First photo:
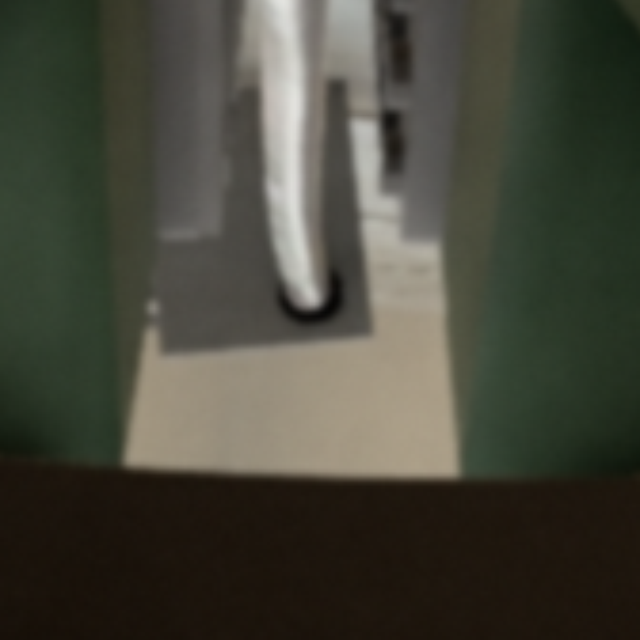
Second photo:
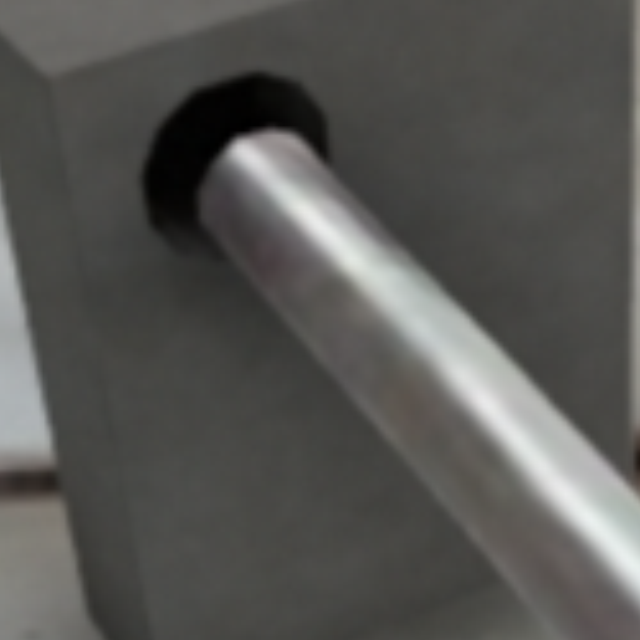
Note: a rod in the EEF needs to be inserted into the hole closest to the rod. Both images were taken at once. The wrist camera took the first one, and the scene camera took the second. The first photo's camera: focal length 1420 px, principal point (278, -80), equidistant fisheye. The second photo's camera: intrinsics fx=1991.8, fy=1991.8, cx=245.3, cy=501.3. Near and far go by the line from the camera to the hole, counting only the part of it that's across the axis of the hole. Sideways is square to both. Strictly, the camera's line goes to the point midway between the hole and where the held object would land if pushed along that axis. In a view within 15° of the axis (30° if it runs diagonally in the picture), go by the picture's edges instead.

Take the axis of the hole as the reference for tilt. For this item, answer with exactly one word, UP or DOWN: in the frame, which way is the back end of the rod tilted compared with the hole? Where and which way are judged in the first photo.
UP
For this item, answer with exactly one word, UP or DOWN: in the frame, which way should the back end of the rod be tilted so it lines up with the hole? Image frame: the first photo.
DOWN
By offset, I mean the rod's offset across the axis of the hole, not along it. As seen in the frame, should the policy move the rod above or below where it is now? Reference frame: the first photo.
Below
